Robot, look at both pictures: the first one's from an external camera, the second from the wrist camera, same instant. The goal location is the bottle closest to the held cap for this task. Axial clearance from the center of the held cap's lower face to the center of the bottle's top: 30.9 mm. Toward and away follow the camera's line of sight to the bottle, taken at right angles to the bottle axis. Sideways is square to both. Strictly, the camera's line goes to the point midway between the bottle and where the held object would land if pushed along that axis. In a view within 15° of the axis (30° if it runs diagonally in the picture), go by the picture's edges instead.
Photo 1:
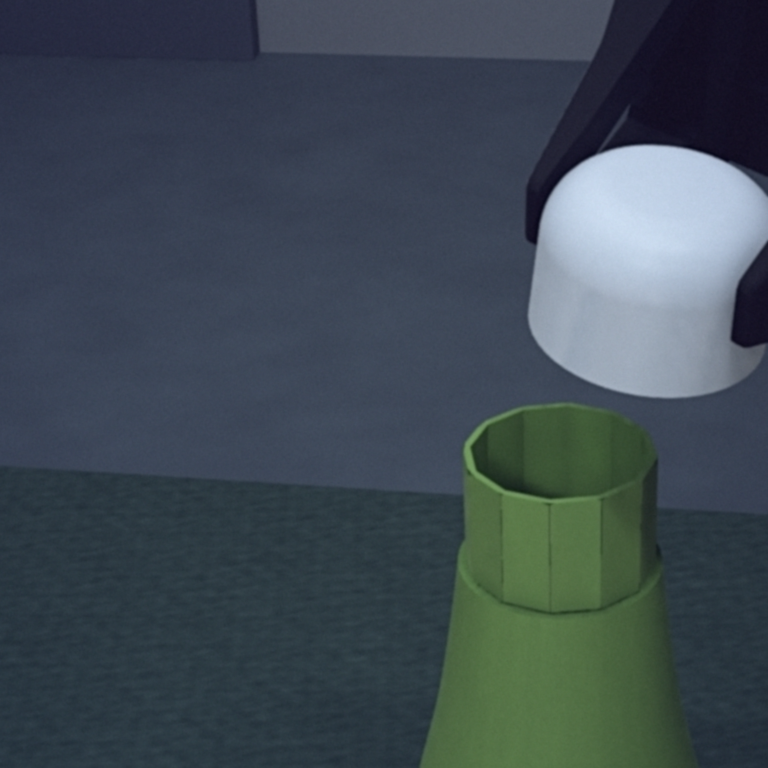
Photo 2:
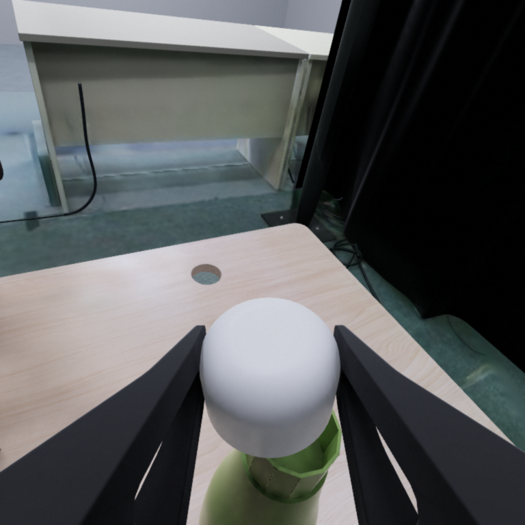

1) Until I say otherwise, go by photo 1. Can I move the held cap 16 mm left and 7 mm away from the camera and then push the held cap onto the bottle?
Not yet. Swing the held cap's tail end 7° left and 6° away from the camera, pivoting on its leading end. Then make that move, and guide it straight on.
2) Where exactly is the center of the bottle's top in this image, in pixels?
(559, 451)
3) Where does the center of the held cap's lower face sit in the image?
(646, 327)
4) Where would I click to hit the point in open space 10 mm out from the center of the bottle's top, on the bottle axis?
(559, 406)
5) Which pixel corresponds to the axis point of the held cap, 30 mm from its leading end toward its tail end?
(669, 185)
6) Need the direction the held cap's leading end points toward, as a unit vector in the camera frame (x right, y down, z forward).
[-0.06, 0.81, 0.59]
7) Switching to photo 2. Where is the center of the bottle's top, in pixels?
(297, 426)
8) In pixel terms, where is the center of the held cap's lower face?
(269, 391)
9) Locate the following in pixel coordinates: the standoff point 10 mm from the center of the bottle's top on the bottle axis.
(303, 415)
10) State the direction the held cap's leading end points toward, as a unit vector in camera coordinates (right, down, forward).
[0.00, 0.77, 0.64]
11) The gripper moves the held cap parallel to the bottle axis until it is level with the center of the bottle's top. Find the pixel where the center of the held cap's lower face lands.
(255, 431)
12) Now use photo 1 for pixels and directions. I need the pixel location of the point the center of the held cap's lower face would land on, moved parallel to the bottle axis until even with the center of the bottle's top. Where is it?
(643, 471)
